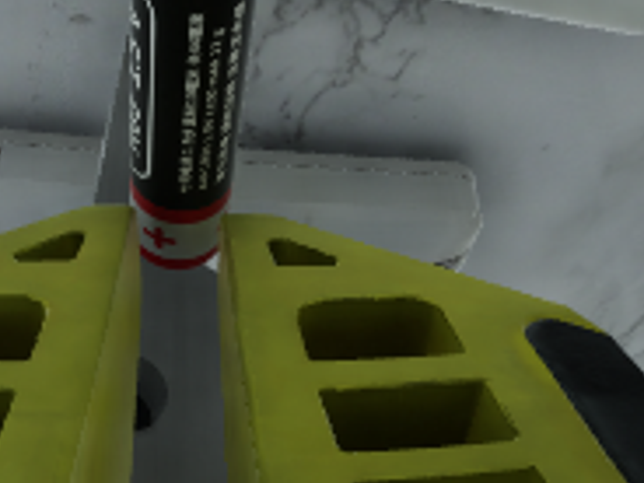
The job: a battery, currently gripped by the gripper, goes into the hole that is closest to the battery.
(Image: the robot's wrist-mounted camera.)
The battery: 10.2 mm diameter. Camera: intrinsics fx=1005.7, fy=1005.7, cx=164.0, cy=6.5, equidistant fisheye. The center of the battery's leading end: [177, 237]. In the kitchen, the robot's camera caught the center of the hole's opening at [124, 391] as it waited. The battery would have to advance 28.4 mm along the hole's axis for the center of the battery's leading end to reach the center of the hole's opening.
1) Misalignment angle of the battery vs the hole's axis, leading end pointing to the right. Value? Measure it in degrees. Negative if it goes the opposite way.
10
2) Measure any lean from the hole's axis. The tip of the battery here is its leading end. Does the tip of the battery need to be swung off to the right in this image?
No.
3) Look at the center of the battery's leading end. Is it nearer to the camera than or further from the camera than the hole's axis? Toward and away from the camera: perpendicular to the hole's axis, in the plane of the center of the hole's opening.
Further
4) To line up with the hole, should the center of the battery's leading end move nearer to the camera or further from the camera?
Nearer
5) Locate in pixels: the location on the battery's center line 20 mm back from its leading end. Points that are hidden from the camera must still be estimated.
[185, 118]
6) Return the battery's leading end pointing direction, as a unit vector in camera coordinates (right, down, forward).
[-0.03, 0.72, 0.70]
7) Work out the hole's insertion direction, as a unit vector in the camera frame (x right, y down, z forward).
[-0.20, 0.70, 0.69]
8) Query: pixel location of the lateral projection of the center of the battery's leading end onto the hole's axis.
[171, 285]
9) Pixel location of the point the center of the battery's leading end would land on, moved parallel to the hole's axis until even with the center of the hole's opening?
[130, 350]
